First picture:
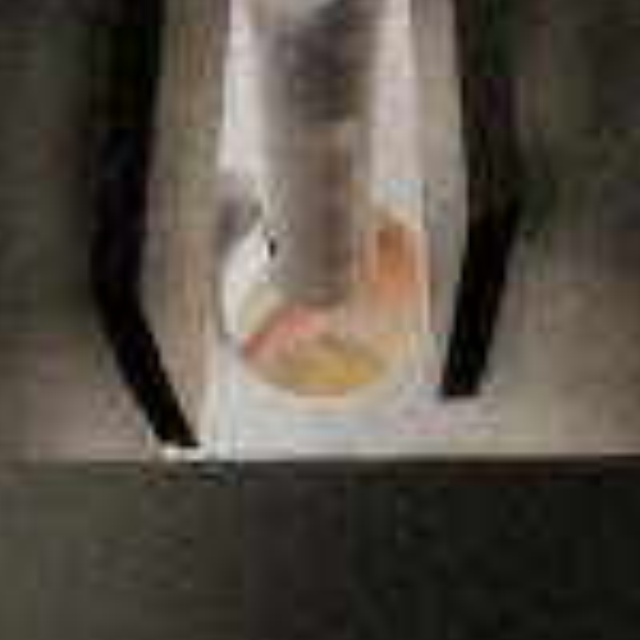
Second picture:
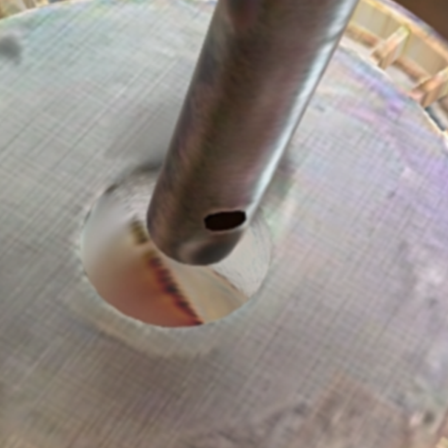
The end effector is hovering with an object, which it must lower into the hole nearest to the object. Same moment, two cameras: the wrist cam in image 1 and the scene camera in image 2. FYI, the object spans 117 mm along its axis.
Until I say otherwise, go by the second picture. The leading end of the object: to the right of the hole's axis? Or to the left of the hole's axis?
Right
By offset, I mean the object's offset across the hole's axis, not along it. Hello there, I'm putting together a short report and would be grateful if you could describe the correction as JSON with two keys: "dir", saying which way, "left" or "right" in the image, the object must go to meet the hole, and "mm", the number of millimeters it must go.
{"dir": "left", "mm": 2.0}
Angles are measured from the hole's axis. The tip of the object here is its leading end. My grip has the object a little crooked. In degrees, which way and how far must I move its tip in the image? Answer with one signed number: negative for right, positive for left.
-7°
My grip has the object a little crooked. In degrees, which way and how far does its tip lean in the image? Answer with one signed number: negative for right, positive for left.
7°
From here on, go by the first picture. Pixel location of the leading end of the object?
[320, 260]
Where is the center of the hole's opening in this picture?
[323, 287]
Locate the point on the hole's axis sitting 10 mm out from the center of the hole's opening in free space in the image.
[322, 267]
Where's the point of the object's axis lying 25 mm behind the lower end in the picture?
[319, 177]
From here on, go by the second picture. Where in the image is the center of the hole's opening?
[178, 242]
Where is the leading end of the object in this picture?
[195, 223]
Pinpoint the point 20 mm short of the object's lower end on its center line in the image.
[224, 152]
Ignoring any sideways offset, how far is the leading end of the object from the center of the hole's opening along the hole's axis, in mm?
5.6 mm
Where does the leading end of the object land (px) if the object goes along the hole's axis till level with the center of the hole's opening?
[192, 242]
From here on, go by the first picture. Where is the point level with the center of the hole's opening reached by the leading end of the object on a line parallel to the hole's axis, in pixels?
[321, 271]
